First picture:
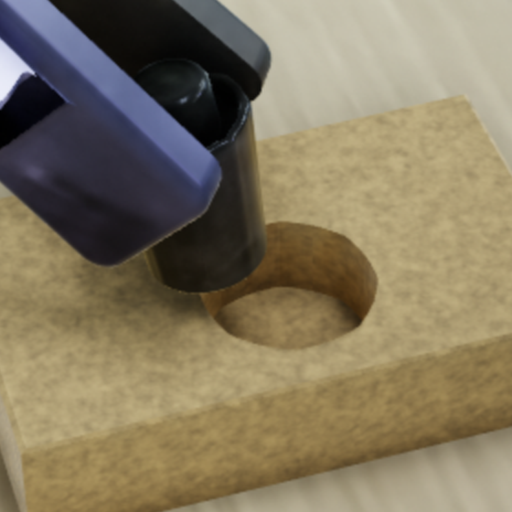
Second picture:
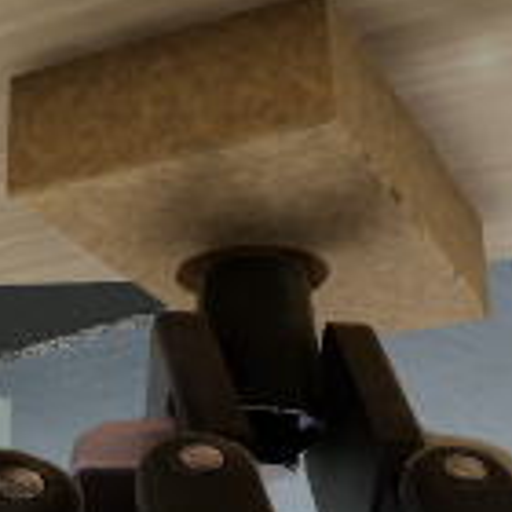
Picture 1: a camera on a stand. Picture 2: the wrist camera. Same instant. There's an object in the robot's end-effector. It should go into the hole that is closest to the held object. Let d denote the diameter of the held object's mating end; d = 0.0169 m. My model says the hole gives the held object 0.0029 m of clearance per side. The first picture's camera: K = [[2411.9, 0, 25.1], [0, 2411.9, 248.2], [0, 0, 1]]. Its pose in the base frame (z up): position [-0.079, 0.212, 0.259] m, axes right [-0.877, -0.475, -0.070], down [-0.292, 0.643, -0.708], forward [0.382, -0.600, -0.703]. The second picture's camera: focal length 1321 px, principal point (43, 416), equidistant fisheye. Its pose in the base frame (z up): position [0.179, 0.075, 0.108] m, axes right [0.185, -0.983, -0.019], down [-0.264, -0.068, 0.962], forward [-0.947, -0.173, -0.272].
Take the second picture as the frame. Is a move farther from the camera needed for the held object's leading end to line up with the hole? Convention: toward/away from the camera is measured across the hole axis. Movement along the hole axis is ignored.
Yes

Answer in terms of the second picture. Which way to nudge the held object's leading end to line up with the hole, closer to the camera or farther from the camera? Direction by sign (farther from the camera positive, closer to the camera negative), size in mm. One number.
+10

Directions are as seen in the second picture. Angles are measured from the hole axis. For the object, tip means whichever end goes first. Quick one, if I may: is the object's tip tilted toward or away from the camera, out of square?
Away

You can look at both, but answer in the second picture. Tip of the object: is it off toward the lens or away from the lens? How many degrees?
Away from the lens, 8.8°
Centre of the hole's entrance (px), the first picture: (287, 284)
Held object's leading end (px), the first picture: (207, 251)
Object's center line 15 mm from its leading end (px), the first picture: (186, 165)
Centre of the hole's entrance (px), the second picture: (252, 275)
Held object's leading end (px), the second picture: (252, 281)
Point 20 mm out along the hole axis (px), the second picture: (256, 405)
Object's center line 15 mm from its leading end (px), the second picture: (257, 378)
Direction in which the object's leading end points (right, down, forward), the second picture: [0.03, -0.91, 0.42]
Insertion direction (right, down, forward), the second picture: [0.02, -0.96, 0.27]
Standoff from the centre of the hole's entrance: 5 mm
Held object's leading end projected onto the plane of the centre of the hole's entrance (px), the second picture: (250, 248)
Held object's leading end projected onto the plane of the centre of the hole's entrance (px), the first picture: (207, 279)
